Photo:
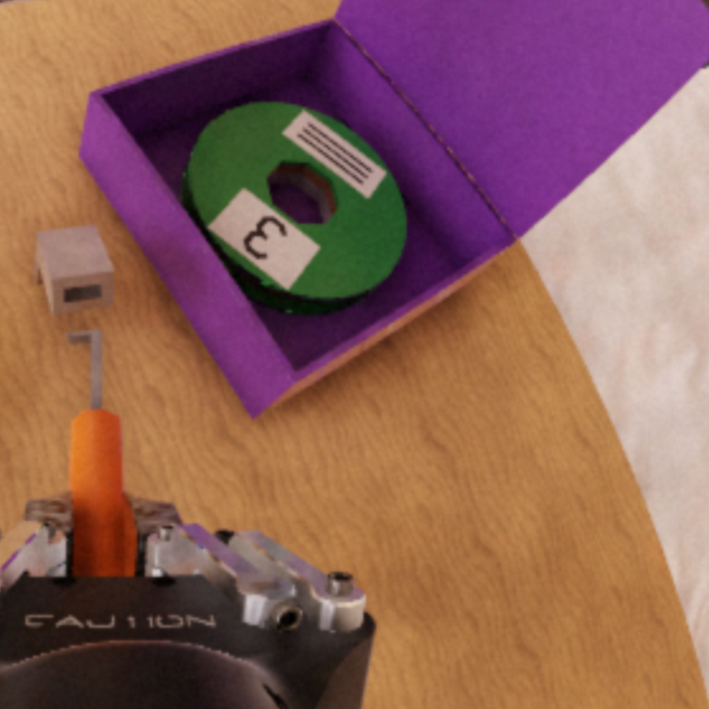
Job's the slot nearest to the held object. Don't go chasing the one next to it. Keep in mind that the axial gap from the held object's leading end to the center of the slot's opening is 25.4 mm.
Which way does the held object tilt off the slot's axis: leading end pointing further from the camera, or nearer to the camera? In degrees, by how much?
4 degrees further

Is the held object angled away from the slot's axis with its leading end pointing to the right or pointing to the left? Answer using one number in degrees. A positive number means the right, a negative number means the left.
12

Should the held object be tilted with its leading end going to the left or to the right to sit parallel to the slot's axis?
Left

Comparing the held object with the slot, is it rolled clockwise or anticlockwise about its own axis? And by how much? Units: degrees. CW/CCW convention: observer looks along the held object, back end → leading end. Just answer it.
7 degrees anticlockwise

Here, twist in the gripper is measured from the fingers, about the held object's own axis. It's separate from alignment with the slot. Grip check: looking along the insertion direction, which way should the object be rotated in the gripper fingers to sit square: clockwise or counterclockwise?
Clockwise

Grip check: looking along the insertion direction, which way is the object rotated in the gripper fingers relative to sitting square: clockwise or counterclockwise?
Counterclockwise

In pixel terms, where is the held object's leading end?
(84, 335)

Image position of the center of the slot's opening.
(83, 293)

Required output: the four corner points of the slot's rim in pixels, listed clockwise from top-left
(63, 288), (102, 283), (102, 297), (64, 302)

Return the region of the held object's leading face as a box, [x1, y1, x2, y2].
[66, 328, 102, 341]

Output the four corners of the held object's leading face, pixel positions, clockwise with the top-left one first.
(66, 332), (101, 328), (102, 338), (67, 341)

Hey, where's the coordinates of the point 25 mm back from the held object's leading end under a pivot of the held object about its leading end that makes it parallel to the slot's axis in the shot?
(98, 377)

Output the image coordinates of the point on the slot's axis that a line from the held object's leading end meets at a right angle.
(96, 330)

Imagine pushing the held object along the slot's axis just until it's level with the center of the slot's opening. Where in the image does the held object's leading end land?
(72, 297)
